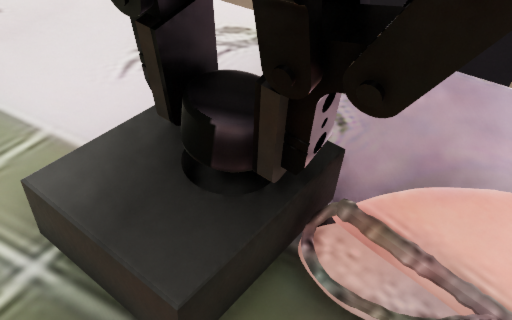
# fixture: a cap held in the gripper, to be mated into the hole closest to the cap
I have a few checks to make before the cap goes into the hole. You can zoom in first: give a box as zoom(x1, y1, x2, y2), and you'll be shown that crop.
zoom(150, 30, 340, 220)
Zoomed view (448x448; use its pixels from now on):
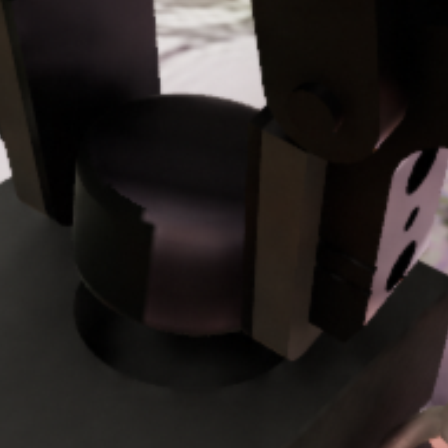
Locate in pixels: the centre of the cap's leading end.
(187, 264)
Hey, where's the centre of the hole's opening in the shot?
(190, 305)
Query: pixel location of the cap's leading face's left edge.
(73, 252)
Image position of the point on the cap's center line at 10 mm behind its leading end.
(196, 202)
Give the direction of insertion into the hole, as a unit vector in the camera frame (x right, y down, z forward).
[-0.06, 0.74, 0.67]
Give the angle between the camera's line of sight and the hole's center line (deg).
48
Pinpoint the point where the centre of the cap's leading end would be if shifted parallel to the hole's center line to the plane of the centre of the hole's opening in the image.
(186, 302)
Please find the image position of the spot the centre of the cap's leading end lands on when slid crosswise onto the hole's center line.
(192, 267)
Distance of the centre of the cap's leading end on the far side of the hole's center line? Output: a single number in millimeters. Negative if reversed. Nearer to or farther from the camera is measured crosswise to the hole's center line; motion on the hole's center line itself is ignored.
0.6
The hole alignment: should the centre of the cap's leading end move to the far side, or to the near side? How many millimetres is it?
0.6 mm to the near side
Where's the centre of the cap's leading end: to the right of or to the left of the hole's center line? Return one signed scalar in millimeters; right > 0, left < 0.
-0.6
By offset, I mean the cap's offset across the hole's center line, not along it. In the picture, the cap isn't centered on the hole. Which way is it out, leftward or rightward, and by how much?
Leftward, 0.6 mm
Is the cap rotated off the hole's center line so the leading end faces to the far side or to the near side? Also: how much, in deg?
0°
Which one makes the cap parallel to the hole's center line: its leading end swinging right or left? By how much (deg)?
5° right
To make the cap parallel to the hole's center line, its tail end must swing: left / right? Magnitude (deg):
5° left
